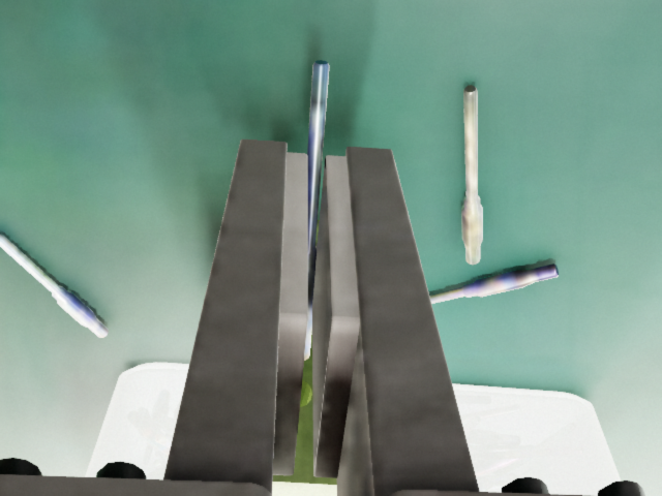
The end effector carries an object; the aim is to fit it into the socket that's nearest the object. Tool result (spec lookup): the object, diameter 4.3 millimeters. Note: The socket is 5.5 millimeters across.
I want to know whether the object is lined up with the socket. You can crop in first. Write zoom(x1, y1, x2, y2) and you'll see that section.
zoom(160, 200, 420, 460)
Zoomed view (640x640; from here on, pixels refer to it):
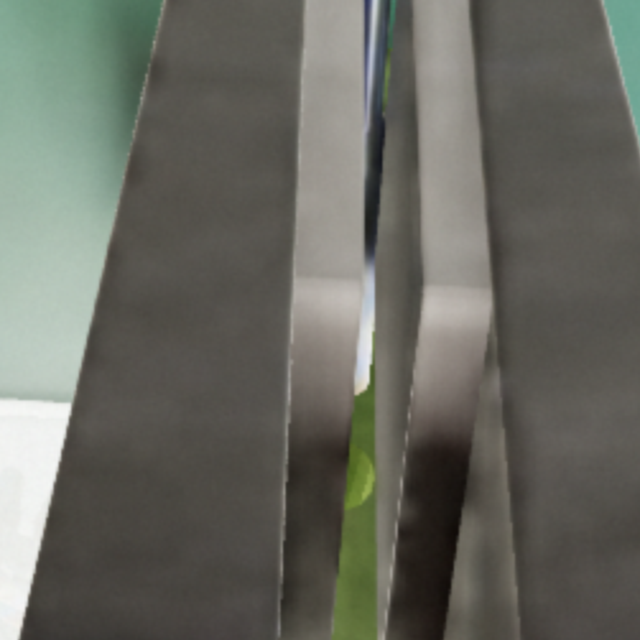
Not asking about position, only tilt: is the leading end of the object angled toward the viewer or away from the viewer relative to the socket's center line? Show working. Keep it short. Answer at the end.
If it were straight, the object would be seen about 26° from end-on
It's seen about 50° from end-on
Its rear end leans 50 - 26 = 24° away from the viewer, so its leading end points toward the viewer
=> toward
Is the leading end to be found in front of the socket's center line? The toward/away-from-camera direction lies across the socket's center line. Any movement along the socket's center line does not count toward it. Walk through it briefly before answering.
Leading end at (345, 385), socket at (337, 475)
Gap along the axis ≈ 11.2 mm
Pushed straight in, it lands at (330, 450)
Its miss has a component of 22.7 px away from the viewer
Scale that way ≈ 12.75 px/mm
Offset = 22.7 / 12.75 = 1.8 mm
=> no
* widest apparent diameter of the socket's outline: 75 px
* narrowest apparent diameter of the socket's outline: 69 px
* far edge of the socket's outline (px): (345, 441)
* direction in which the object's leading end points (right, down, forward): [-0.08, 0.85, 0.52]
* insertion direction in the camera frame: [-0.13, 0.54, 0.83]
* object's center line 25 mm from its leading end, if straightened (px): (387, 201)
